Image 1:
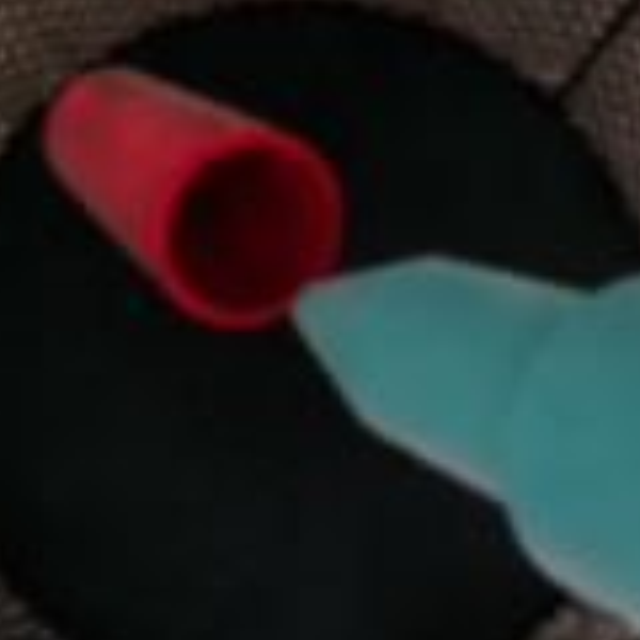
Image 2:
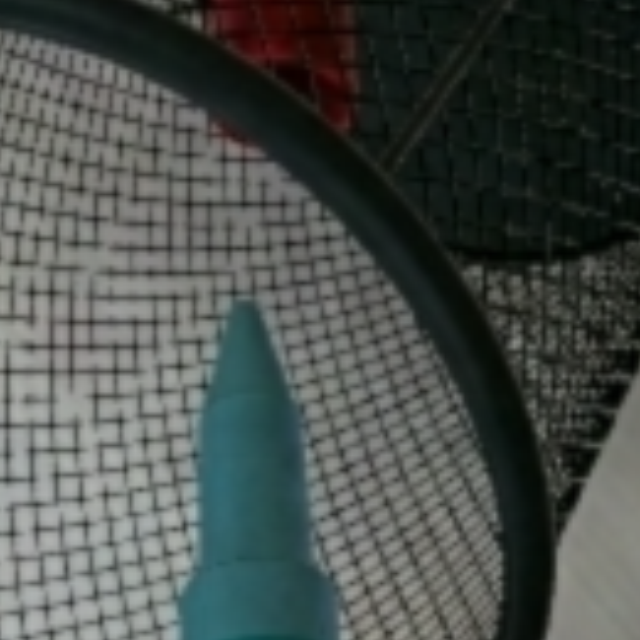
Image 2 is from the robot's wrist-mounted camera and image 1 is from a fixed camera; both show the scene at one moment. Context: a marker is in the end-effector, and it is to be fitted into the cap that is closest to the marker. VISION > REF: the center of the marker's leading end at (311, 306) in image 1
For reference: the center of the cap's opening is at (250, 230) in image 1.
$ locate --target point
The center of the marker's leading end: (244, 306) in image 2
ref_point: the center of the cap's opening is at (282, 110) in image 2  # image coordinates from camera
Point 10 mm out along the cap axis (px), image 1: (297, 262)
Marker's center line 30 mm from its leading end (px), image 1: (574, 410)
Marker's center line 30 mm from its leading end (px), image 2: (256, 550)
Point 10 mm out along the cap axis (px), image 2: (285, 190)
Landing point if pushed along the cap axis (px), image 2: (239, 113)
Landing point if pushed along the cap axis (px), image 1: (196, 221)

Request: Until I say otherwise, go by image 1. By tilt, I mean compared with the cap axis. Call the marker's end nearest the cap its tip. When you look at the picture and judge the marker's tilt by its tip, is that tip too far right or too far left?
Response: The tip is too far left.

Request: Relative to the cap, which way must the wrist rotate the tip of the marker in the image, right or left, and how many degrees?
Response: Right, 4 degrees

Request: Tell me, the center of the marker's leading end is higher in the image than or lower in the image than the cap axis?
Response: Higher

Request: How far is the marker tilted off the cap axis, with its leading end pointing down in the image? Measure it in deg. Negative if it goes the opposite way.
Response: +6
